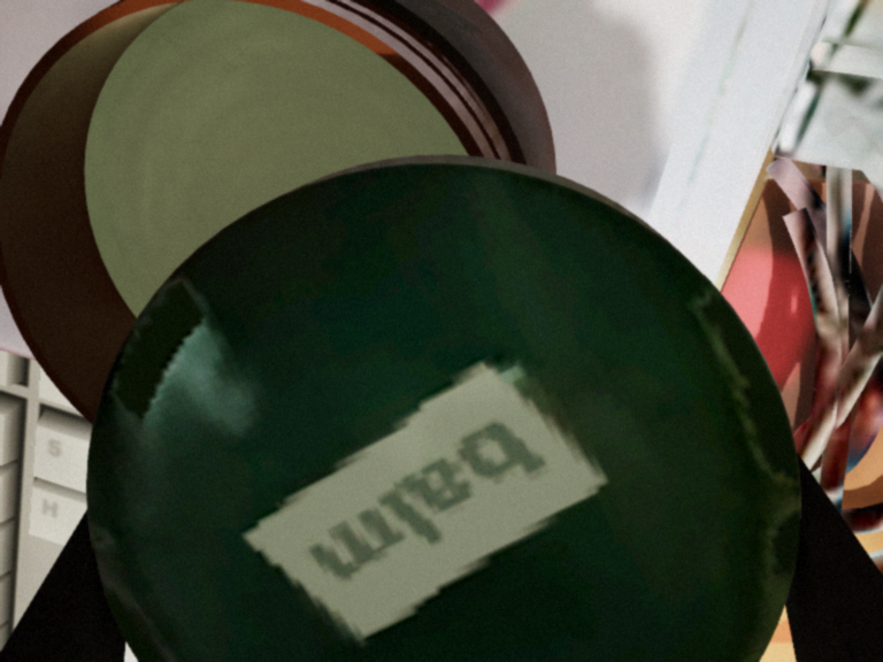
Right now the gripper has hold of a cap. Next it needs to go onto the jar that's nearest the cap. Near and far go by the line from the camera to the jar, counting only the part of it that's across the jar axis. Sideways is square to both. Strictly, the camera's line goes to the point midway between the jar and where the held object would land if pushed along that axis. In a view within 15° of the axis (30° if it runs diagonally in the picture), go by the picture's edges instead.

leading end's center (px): (443,476)
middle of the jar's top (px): (243,274)
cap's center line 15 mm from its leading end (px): (435,526)
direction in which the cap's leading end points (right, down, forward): [0.06, -0.24, 0.97]
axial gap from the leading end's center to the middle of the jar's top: 10.7 mm
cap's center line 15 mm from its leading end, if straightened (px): (420,548)
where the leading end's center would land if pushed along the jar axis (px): (457,433)
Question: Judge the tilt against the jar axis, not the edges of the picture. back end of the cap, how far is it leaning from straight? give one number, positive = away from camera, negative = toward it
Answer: -13.2°
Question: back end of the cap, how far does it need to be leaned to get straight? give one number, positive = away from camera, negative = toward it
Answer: +13.2°
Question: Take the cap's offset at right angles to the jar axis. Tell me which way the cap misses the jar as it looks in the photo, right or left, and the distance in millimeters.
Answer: Right, 35.7 millimeters
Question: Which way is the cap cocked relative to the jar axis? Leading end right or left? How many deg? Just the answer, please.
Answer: left, 0.1°
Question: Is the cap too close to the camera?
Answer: No.
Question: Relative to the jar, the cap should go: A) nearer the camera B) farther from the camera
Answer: A
